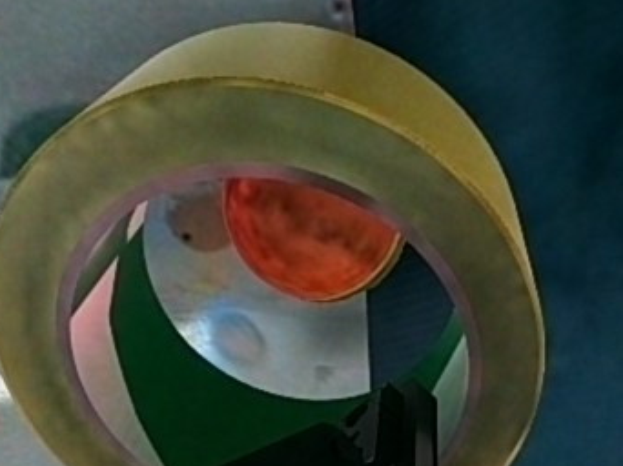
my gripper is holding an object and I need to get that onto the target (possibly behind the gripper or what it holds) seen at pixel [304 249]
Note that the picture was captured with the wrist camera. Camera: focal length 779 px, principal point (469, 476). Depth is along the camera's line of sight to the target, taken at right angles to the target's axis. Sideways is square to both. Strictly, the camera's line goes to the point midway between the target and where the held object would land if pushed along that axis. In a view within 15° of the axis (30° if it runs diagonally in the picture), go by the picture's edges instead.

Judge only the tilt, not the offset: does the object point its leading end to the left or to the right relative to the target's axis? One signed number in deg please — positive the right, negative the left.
0
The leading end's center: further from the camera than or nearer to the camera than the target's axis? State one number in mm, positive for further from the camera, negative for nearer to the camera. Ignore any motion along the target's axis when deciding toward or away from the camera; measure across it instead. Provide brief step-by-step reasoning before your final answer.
Leading end at (305, 269), target at (304, 249)
Gap along the axis ≈ 6.3 mm
Pushed straight on, it lands at (309, 257)
Its miss has a component of 6.0 px further from the camera
Scale that way ≈ 3.65 px/mm
Offset = 6.0 / 3.65 = 1.6 mm
So: 1.6
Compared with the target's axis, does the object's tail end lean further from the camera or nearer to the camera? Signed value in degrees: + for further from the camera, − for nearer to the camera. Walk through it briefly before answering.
Leading end at (305, 269)
30 mm back along its center line: (288, 330)
If it were straight, that would be at (284, 339)
The difference has a component of 9.2 px nearer to the camera
At about 3.92 px/mm, that's 9.2 / 3.92 = 2.3 mm
Its tail end leans asin(2.3 / 30) = 4° that way, so its leading end points further from the camera
So: -4
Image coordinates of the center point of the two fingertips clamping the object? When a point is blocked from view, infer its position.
(426, 455)
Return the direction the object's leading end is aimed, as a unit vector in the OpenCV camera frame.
[-0.04, -0.63, 0.78]
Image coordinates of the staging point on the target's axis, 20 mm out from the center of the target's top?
(291, 290)
